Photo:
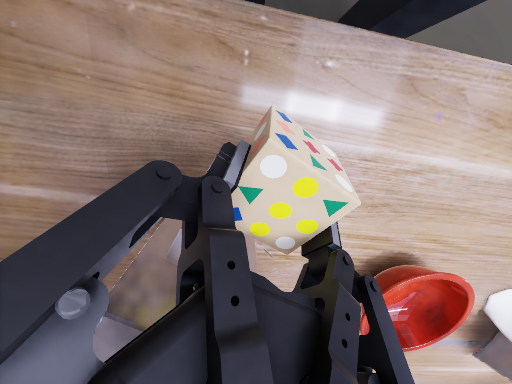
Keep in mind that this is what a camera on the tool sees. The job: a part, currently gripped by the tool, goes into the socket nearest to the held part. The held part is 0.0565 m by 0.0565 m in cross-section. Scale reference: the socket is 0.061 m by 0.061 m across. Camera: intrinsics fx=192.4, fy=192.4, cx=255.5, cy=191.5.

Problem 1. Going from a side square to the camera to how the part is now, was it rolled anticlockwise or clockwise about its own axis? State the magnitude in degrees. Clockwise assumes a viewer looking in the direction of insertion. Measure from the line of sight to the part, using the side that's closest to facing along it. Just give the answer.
Anticlockwise, 23°

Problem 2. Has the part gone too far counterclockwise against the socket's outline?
Yes

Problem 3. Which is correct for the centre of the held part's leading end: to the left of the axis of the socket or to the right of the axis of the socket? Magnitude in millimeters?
Right, 0.5 mm

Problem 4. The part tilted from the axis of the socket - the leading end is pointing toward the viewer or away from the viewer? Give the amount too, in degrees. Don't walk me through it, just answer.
Away, 18°

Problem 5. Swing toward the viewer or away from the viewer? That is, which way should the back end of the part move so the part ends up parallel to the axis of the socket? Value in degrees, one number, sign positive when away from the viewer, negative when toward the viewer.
18

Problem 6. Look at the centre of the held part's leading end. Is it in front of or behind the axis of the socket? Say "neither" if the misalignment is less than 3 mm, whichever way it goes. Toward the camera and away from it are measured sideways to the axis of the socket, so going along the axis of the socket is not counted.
neither
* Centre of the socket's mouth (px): (214, 250)
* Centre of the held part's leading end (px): (255, 206)
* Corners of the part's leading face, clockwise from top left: (229, 166), (284, 200), (287, 256), (208, 216)
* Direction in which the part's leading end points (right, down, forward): [-0.56, 0.63, 0.54]
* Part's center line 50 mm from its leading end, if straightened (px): (304, 152)
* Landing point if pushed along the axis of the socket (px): (215, 250)
